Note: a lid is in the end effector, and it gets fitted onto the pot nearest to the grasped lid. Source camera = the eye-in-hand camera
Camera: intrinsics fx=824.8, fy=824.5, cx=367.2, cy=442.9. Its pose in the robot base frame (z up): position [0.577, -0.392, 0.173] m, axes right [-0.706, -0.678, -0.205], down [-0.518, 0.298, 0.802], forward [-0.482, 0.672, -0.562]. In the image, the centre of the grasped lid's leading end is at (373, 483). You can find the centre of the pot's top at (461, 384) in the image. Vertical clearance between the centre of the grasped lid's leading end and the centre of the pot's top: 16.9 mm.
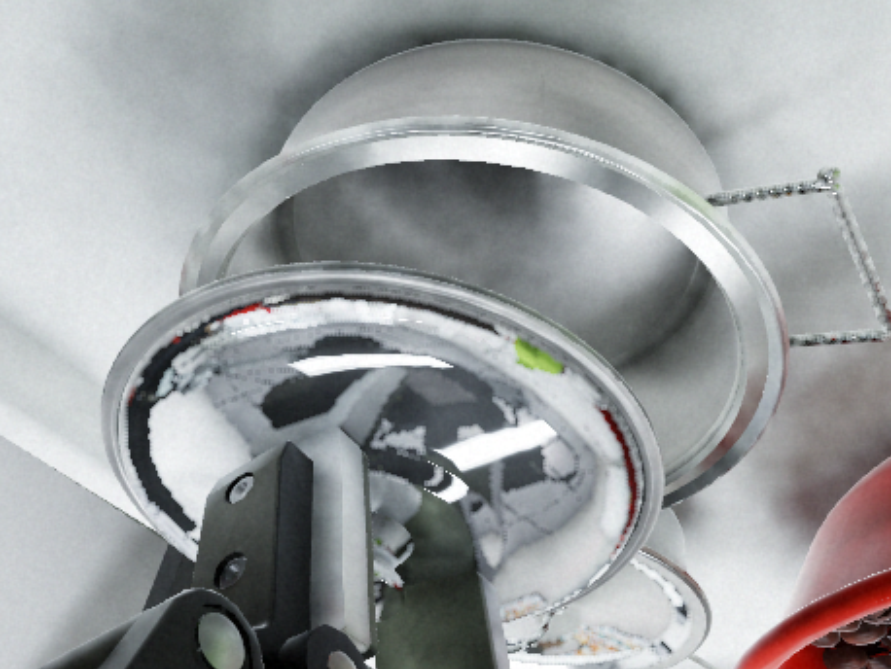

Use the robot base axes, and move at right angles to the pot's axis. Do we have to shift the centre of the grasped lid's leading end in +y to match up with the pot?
no
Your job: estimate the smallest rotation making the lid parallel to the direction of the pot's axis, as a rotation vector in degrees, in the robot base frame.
[-6, -2, 0]
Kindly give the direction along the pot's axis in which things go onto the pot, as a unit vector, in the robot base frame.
[0.00, 0.00, -1.00]
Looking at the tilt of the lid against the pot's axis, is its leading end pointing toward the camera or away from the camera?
away
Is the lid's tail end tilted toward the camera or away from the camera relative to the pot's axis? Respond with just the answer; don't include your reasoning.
toward
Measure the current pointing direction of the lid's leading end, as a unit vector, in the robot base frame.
[-0.03, 0.11, -0.99]
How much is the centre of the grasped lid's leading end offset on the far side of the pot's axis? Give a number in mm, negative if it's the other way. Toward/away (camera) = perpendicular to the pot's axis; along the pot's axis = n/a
+10.9
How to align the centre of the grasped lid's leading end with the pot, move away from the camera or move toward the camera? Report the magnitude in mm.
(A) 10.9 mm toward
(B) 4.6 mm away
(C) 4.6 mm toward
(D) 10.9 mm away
A
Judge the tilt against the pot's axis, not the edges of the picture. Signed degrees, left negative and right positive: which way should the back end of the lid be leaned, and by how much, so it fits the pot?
-3°
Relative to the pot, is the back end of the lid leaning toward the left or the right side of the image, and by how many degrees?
Toward the right side, 3 degrees
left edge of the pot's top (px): (177, 324)
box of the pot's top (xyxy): [177, 119, 790, 535]
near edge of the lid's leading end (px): (408, 262)
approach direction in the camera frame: [0.20, -0.80, 0.56]
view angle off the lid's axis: 53°
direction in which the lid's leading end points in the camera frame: [0.15, -0.75, 0.64]
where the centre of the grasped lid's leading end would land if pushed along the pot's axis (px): (392, 408)
